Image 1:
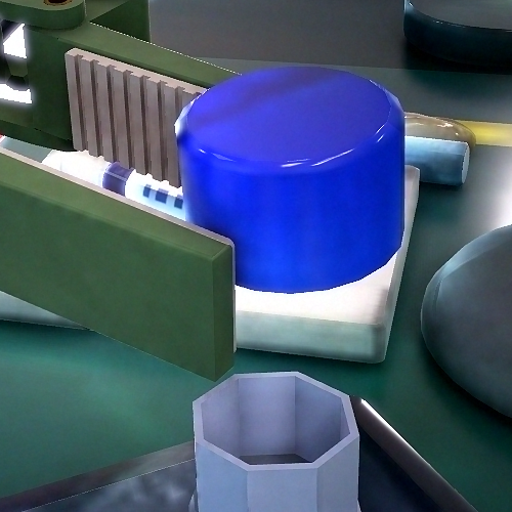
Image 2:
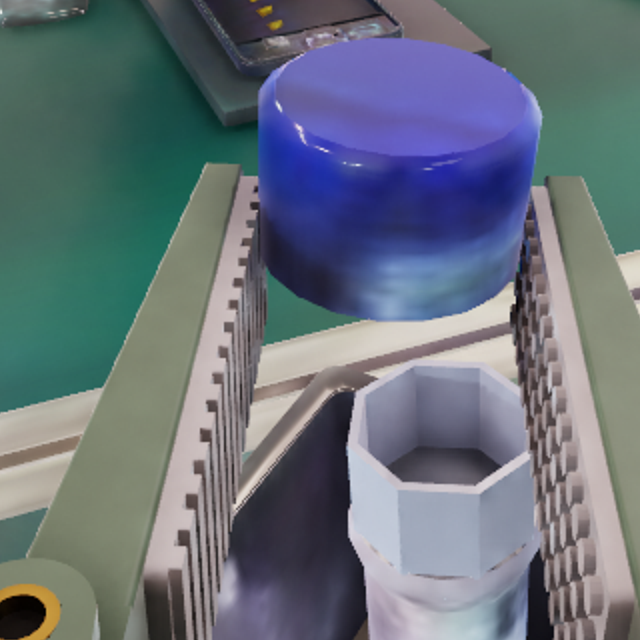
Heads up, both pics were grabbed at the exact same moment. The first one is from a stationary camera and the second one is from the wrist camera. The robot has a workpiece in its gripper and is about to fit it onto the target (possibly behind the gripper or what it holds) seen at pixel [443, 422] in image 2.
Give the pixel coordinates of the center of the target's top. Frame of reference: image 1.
[273, 418]
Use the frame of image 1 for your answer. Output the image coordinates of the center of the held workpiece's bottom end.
[293, 230]
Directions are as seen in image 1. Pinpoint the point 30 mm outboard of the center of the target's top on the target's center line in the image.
[271, 264]
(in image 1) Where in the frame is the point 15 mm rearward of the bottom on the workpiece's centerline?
[289, 148]
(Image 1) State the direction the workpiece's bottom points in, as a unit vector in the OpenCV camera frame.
[0.14, 0.84, 0.53]
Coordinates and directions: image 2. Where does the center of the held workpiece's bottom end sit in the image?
[388, 239]
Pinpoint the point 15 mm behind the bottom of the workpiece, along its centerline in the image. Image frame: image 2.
[396, 139]
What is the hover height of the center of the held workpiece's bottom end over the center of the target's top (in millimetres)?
33
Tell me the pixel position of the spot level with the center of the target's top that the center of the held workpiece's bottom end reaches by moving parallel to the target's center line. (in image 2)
[397, 424]
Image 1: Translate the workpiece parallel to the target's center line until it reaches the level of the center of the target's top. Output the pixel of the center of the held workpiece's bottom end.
[293, 398]
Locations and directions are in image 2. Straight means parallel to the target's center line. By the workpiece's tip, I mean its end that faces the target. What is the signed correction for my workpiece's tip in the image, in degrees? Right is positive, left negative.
5.9°
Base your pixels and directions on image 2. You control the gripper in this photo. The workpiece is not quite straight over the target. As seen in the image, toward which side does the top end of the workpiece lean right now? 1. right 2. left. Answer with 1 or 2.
1
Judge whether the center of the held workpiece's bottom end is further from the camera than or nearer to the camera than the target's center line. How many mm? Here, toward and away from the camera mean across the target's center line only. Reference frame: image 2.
0 mm
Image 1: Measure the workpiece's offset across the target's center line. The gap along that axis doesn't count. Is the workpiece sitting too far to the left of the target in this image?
No
